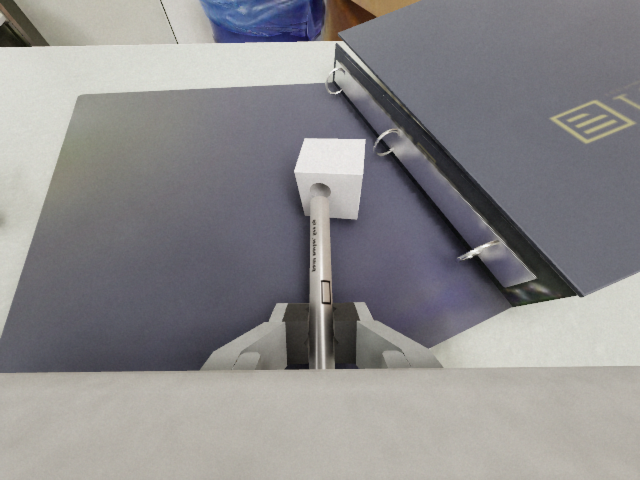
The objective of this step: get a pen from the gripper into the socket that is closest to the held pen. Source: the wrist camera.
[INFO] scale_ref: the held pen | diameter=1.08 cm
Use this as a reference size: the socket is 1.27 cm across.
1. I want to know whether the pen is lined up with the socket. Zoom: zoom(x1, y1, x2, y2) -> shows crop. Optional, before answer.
zoom(250, 160, 350, 260)
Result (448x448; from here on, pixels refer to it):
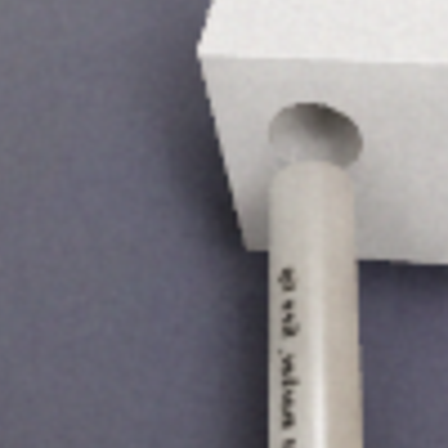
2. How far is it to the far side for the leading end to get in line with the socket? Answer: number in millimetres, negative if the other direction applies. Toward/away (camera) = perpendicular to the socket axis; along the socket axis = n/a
-2.1
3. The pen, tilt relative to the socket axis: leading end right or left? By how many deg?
Left, 10.1°
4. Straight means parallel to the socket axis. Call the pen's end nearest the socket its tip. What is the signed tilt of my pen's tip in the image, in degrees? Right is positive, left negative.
-10.1°
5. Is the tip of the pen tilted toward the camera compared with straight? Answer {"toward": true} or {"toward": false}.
{"toward": true}
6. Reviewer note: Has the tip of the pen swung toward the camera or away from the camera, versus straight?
The tip has swung 3.1° toward the camera.
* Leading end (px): [312, 182]
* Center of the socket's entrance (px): [315, 139]
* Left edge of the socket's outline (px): [268, 128]
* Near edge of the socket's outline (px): [322, 104]
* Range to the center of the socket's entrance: 12.1 cm
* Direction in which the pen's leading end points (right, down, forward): [-0.01, -0.90, 0.44]
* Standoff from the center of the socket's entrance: 5.5 mm
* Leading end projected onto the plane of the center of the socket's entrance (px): [318, 151]
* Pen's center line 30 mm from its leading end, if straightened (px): [271, 379]
